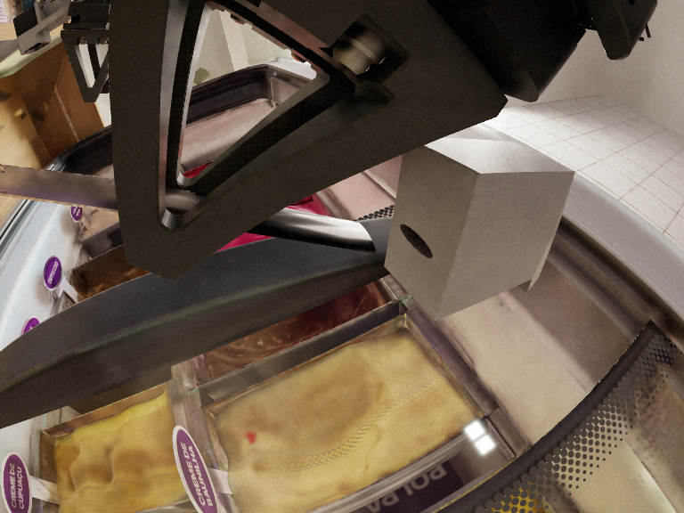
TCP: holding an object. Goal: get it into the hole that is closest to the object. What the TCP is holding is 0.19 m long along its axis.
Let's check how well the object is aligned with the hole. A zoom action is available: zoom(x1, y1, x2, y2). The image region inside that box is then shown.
zoom(260, 130, 470, 340)
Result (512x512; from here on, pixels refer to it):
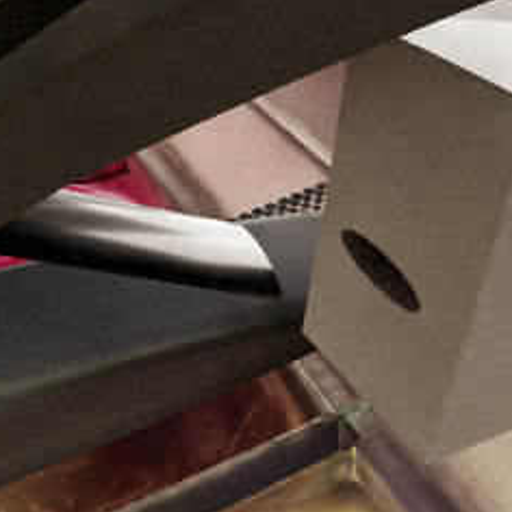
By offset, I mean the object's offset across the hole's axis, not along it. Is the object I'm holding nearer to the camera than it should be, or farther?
It's nearer than it should be.
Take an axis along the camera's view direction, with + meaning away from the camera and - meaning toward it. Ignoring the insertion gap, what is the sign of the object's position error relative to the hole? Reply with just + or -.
-
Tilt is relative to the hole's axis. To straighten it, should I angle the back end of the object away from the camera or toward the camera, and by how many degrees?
Away from the camera, 3 degrees
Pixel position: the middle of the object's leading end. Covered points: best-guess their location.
[256, 259]
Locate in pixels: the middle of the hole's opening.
[378, 268]
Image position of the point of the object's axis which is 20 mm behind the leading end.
[99, 230]
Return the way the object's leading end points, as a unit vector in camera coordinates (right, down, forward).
[0.89, 0.14, 0.43]
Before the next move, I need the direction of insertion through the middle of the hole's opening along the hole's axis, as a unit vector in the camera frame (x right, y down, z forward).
[0.90, -0.19, 0.39]
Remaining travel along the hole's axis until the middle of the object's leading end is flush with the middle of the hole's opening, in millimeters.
20.1 mm
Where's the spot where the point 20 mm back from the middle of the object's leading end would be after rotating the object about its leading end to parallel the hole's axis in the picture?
[99, 290]
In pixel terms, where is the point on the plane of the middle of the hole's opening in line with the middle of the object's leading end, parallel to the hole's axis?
[387, 235]
